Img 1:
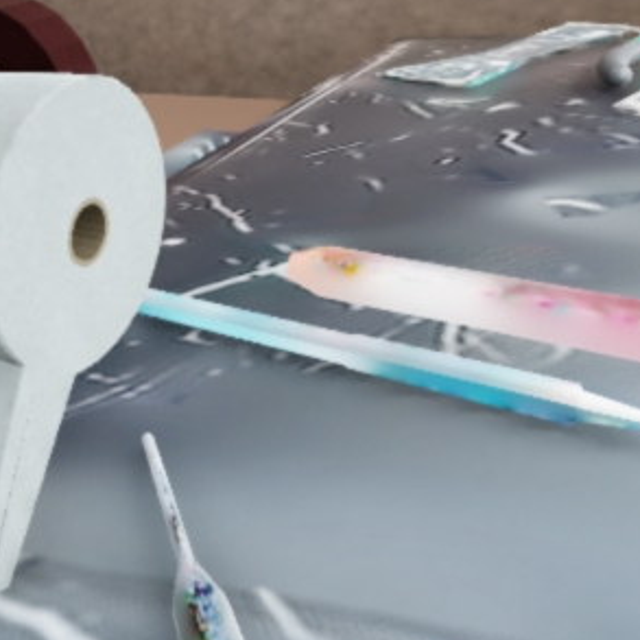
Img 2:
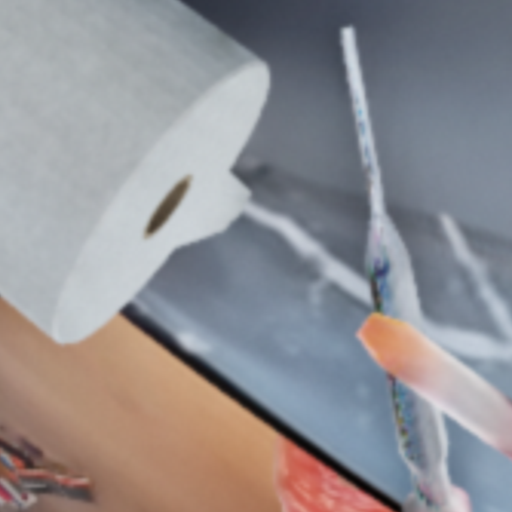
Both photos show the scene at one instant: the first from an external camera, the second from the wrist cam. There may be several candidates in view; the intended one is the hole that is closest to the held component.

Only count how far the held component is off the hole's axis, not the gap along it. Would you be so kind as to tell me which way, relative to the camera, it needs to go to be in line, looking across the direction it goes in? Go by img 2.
Away from the camera
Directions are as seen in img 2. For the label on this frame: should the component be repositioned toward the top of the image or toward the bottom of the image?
Bottom
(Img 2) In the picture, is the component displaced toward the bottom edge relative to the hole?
No
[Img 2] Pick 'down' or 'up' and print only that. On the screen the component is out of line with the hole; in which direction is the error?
up
